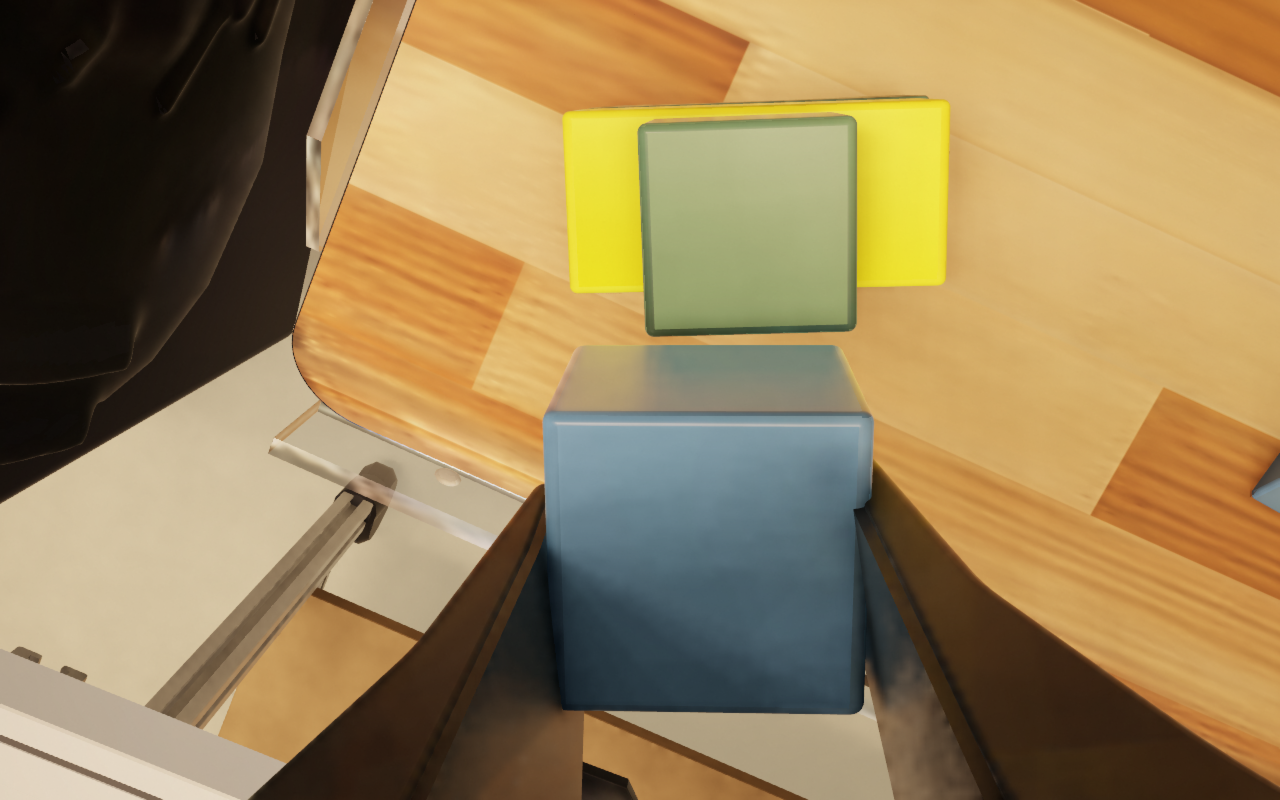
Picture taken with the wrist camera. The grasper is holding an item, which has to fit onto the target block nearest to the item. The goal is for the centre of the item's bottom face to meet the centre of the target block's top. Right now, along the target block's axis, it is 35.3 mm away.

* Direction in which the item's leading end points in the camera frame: [0.05, -0.26, 0.96]
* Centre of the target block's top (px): [748, 230]
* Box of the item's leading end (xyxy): [574, 343, 842, 592]
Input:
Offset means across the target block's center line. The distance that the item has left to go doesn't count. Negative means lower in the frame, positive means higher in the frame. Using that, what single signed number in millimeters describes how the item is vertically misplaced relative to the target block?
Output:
-23 mm
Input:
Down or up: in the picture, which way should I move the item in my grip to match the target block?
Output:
up
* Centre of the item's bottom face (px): [707, 470]
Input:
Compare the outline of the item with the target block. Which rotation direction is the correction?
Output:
Counterclockwise
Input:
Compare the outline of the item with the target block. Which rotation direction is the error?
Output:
Clockwise
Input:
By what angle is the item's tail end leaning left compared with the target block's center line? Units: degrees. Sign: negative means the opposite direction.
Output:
-1
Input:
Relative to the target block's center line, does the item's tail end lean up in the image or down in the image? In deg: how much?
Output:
Down, 1°
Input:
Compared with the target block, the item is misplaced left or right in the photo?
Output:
Left
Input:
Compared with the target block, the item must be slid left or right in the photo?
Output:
Right
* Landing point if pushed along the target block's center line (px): [710, 395]
